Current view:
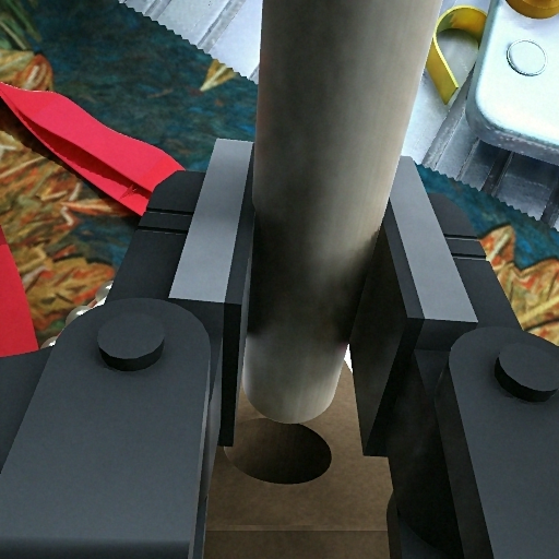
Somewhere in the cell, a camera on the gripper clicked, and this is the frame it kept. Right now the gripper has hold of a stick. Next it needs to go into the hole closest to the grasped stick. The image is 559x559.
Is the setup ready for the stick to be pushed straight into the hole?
No. Swing the stick's tail end 25.5° away from the camera, pivoting on its leading end. Then slide it straight in.
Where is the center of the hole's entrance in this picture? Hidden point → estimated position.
(277, 448)
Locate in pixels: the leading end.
(288, 387)
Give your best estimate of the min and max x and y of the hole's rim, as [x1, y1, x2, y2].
[223, 418, 331, 484]
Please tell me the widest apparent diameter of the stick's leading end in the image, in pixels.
92
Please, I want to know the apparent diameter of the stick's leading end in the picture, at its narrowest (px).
75
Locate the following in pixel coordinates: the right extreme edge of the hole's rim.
(331, 457)
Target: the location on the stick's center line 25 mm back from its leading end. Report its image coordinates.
(306, 275)
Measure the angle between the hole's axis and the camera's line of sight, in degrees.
55.7
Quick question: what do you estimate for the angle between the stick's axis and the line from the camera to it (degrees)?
36.2
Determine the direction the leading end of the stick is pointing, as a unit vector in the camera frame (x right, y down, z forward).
[-0.09, 0.73, 0.68]
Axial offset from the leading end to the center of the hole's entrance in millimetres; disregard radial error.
11.9 mm
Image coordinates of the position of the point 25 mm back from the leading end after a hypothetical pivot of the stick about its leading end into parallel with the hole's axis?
(311, 239)
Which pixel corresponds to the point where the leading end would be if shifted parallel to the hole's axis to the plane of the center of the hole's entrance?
(278, 449)
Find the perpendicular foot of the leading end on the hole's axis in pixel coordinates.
(287, 386)
